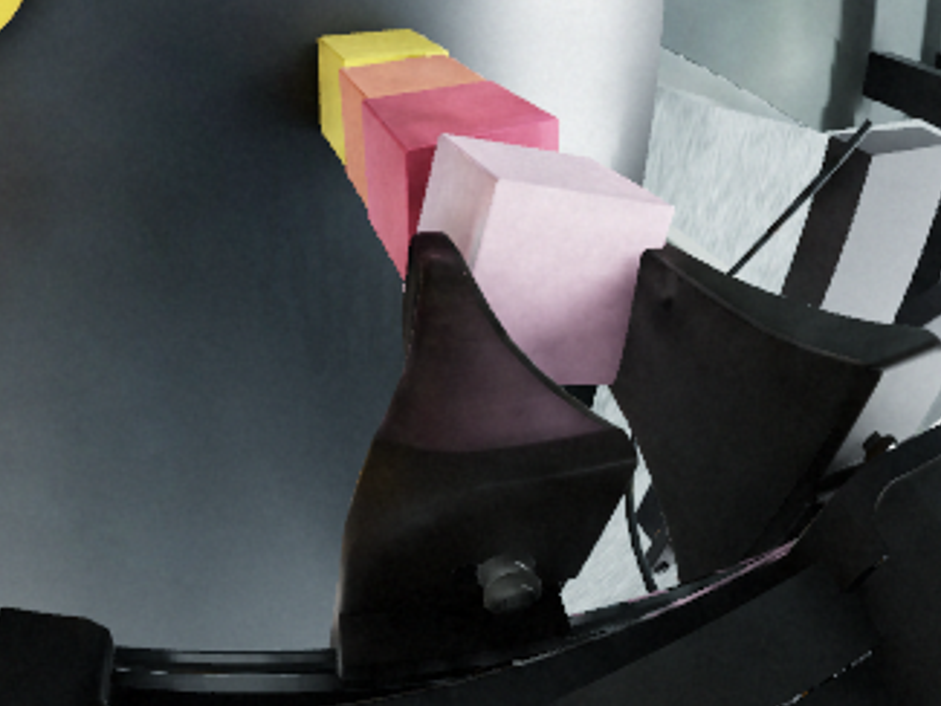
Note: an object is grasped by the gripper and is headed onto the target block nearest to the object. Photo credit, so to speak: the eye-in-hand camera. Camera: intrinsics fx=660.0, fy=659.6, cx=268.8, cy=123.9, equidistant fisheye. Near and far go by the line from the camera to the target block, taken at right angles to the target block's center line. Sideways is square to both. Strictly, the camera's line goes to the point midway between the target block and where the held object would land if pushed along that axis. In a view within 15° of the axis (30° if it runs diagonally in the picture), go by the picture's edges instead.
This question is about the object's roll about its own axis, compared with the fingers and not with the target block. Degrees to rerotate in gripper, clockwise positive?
-10°
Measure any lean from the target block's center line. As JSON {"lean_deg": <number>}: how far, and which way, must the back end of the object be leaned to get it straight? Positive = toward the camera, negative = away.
{"lean_deg": -11}
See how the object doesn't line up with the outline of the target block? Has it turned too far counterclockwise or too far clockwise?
clockwise
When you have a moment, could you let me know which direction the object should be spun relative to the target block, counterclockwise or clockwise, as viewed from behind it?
Counterclockwise
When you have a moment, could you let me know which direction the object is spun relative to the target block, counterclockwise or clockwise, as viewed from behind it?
Clockwise
